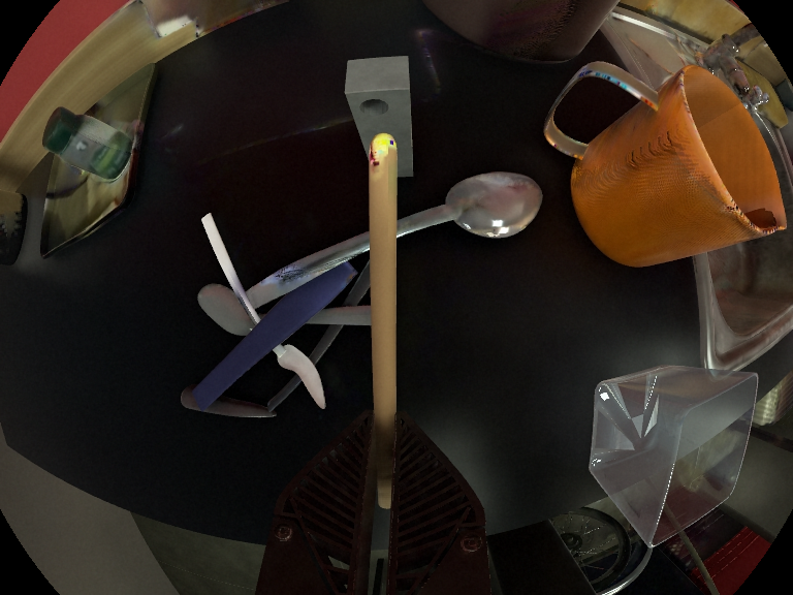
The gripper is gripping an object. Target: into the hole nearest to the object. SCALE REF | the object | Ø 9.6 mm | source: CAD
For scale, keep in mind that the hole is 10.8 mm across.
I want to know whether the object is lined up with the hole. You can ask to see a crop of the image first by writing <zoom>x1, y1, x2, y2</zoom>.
<zoom>280, 40, 460, 220</zoom>
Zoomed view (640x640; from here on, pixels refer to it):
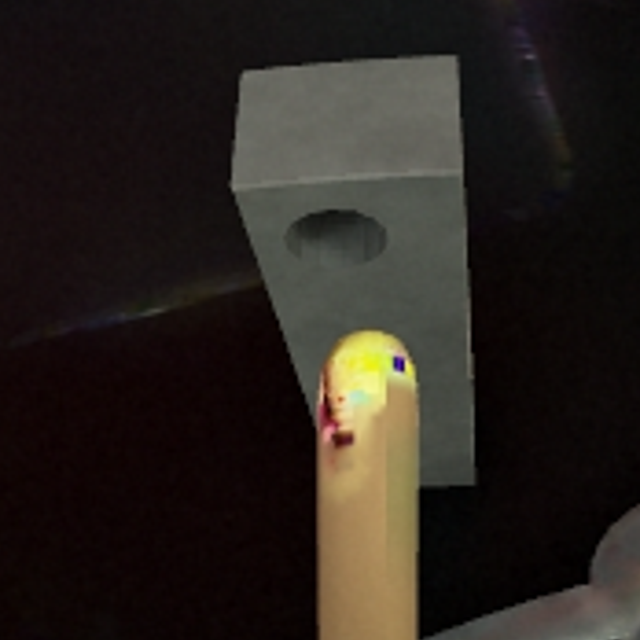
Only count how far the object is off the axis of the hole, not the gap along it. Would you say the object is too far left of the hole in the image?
No
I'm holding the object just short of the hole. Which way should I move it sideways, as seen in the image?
Left.
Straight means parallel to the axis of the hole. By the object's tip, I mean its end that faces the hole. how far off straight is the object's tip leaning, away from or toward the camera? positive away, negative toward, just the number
-3°
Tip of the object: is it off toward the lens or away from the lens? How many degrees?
Toward the lens, 3°
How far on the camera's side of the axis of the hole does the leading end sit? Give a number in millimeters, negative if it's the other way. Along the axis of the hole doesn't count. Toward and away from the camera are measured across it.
1.0
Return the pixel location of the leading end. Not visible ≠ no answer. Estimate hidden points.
[368, 335]
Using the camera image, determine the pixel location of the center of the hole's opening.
[336, 239]
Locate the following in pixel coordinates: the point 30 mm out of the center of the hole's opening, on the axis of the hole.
[331, 493]
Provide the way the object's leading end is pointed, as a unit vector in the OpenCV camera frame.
[-0.01, -1.00, -0.04]
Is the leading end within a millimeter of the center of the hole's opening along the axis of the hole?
no
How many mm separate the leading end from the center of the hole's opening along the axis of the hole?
13.0 mm
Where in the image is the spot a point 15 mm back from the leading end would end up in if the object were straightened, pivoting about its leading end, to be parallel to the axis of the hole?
[367, 469]
